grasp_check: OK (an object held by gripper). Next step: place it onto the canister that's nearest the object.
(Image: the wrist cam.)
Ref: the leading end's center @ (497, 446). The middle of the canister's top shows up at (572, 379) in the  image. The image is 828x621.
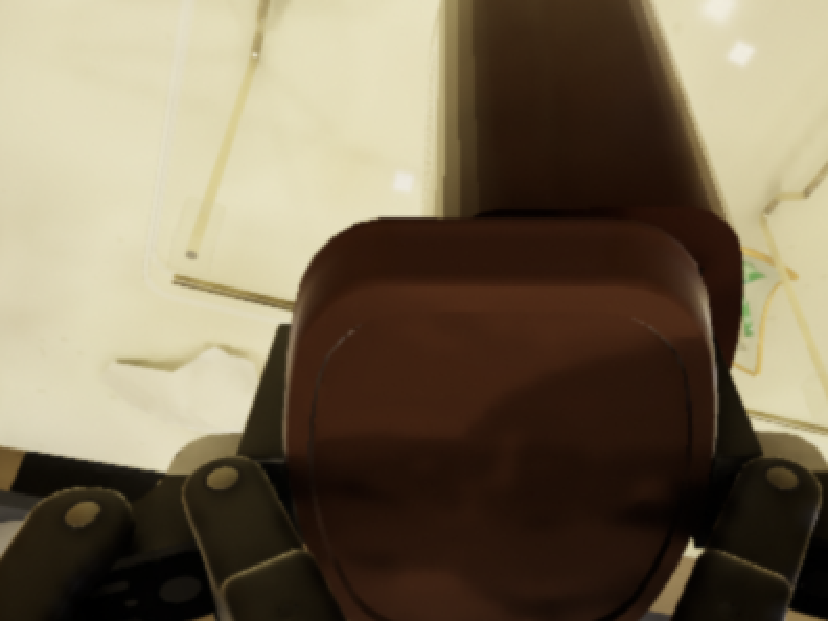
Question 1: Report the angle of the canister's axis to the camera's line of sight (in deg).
52

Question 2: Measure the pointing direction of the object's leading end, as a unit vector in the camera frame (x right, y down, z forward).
[-0.01, -0.64, 0.77]

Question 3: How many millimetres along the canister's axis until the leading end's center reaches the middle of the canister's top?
23.8 mm

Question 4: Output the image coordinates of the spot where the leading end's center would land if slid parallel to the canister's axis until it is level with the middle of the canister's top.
(493, 344)

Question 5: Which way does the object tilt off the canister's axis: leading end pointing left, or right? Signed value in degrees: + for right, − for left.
+1

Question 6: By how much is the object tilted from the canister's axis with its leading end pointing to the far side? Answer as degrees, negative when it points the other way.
+6

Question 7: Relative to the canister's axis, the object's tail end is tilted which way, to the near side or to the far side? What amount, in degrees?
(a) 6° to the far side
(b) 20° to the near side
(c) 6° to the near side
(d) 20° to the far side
c

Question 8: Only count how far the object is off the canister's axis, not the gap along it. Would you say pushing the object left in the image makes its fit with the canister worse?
Yes

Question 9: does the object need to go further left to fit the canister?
no

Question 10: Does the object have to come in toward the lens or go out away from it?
out

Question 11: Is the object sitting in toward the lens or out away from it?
in
